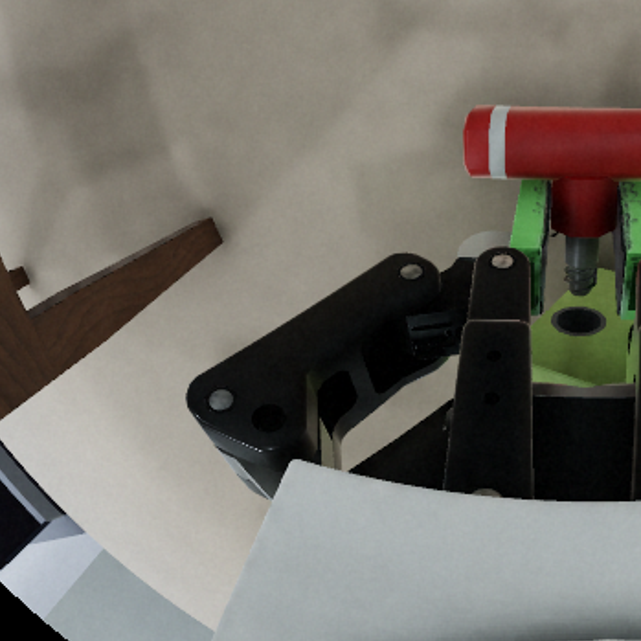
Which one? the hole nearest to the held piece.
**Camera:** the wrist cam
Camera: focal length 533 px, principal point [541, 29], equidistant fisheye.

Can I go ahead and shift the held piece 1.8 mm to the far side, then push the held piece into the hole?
No. That move goes the wrong way. Move the held piece 1.8 mm to the near side. Then guide it straight in.
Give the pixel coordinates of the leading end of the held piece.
[580, 292]
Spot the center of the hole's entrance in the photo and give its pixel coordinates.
[578, 320]
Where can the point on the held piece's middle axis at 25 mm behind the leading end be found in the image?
[583, 218]
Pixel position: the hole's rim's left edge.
[556, 319]
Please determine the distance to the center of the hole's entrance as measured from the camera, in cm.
16.8 cm
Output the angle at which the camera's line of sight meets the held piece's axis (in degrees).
58.3°
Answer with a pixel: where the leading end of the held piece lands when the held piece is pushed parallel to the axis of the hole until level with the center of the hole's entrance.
[578, 317]
